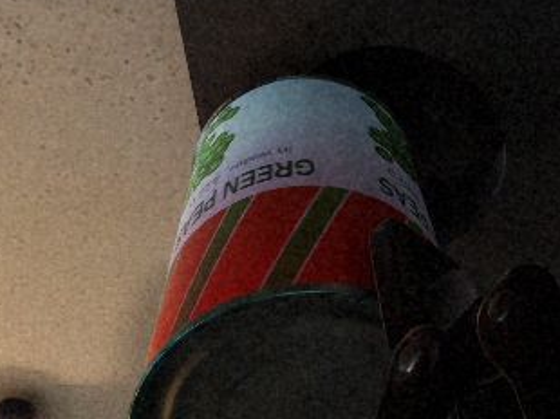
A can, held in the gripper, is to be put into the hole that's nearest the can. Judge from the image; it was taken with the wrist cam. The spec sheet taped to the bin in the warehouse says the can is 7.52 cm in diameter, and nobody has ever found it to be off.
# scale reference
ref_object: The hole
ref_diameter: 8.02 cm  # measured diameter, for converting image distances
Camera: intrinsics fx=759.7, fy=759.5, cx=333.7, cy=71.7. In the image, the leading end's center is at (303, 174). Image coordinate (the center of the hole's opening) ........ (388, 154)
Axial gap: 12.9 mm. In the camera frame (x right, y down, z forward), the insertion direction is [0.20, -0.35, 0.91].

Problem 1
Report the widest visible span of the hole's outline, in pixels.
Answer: 231
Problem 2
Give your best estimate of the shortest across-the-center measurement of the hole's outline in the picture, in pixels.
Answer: 203
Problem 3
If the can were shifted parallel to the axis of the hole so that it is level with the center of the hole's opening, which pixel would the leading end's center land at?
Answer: (311, 157)
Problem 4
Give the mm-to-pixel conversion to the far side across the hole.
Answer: 2.5
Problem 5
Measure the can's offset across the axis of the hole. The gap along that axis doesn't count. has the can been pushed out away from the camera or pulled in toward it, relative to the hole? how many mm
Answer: pushed out away from the camera, 12.3 mm
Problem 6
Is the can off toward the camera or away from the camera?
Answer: away from the camera
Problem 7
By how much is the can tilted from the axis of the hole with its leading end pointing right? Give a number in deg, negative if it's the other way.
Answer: -13.9
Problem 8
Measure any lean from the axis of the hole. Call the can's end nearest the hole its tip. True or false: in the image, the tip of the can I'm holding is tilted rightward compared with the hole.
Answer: False
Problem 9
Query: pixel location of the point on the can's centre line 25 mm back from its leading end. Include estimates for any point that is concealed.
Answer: (304, 213)
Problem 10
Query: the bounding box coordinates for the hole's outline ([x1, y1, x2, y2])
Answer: [278, 45, 505, 252]
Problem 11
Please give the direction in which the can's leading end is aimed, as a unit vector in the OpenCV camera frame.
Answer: [-0.05, -0.37, 0.93]
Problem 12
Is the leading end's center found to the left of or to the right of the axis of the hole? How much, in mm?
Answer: 24.8 mm left
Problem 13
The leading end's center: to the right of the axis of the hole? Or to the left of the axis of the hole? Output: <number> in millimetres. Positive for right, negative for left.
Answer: -24.8
